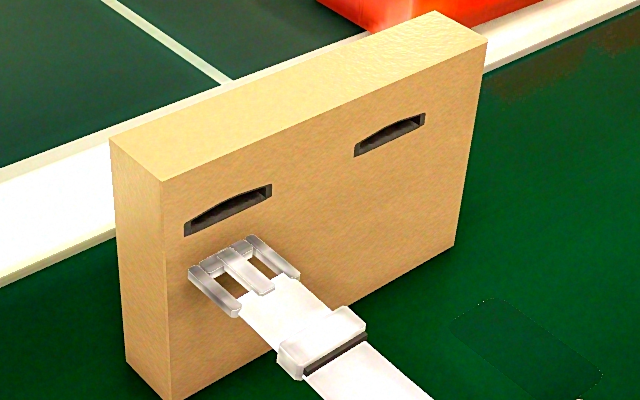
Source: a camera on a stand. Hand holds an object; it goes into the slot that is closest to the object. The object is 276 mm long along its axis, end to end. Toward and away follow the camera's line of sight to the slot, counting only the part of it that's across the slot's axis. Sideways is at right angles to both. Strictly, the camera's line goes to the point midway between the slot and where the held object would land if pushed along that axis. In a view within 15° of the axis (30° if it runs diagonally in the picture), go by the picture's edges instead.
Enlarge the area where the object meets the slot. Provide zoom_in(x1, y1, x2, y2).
zoom_in(70, 80, 390, 400)
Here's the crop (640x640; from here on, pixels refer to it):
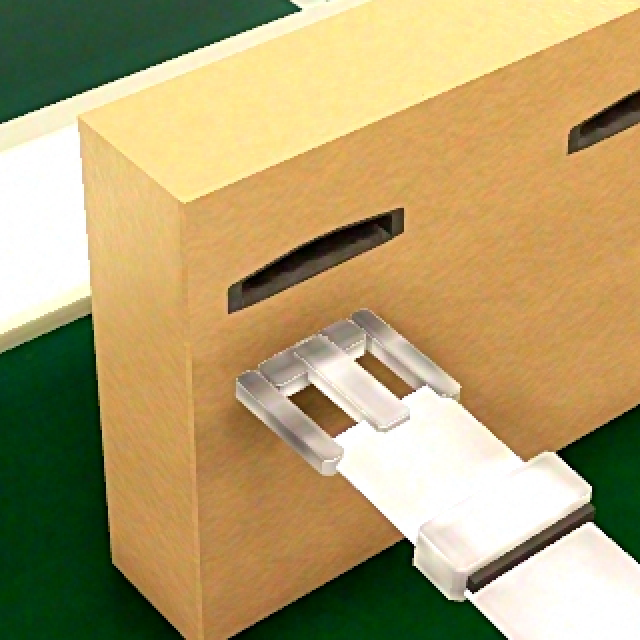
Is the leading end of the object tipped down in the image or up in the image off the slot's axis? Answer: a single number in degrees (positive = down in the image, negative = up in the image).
-2
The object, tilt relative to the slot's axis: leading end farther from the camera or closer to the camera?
Closer
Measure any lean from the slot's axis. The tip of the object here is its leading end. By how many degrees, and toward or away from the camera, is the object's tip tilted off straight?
3 degrees, toward the camera.
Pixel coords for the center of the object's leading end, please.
(298, 343)
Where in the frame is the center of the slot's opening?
(318, 255)
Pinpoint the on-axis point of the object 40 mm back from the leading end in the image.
(520, 550)
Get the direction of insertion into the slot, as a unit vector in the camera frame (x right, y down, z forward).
[-0.66, -0.49, 0.58]
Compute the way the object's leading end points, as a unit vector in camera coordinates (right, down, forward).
[-0.65, -0.54, 0.54]
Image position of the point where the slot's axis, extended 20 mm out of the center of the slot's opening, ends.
(426, 342)
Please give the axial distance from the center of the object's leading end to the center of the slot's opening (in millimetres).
3.5 mm
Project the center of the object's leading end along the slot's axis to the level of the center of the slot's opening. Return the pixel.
(281, 328)
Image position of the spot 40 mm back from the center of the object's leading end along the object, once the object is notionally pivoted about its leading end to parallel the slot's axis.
(522, 534)
